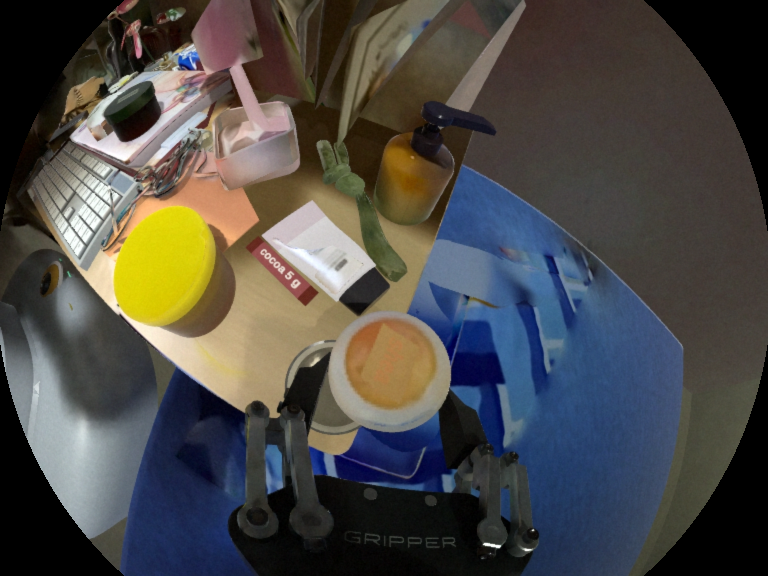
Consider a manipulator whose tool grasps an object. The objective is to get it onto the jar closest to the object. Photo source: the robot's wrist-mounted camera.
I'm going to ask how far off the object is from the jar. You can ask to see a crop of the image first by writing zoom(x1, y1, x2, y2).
zoom(230, 200, 570, 540)
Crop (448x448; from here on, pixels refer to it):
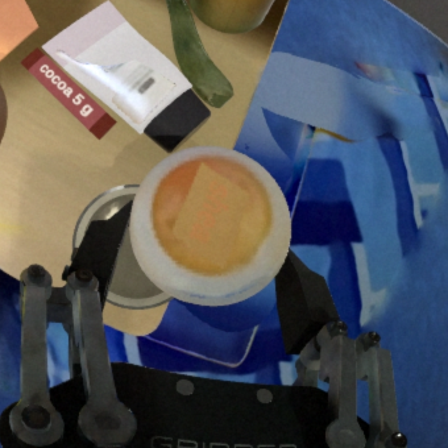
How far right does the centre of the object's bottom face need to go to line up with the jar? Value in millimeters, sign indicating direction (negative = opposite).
-31.5
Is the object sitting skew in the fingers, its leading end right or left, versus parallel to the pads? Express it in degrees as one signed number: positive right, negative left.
-0.1
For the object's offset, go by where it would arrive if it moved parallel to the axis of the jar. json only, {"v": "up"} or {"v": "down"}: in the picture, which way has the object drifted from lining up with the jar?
{"v": "up"}
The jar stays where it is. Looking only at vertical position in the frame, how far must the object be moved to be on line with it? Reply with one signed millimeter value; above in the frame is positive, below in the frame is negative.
-9.4 mm
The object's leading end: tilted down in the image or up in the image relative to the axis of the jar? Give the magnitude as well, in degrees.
Down, 7.4 degrees
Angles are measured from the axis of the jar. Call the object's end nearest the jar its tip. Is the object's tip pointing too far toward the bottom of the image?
Yes
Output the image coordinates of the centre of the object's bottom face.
(207, 228)
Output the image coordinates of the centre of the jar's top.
(136, 247)
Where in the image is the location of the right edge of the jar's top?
(200, 248)
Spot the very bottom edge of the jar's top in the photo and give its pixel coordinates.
(135, 310)
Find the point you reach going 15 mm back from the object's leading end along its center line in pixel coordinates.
(215, 222)
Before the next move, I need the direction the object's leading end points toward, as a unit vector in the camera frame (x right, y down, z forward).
[-0.22, 0.46, 0.86]
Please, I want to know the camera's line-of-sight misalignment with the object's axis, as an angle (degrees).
16.7 degrees
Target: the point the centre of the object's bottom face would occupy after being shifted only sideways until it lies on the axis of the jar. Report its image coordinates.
(135, 247)
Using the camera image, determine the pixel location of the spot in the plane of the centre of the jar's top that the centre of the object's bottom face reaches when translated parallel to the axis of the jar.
(201, 229)
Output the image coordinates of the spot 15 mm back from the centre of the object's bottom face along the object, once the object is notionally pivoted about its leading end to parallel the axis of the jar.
(214, 227)
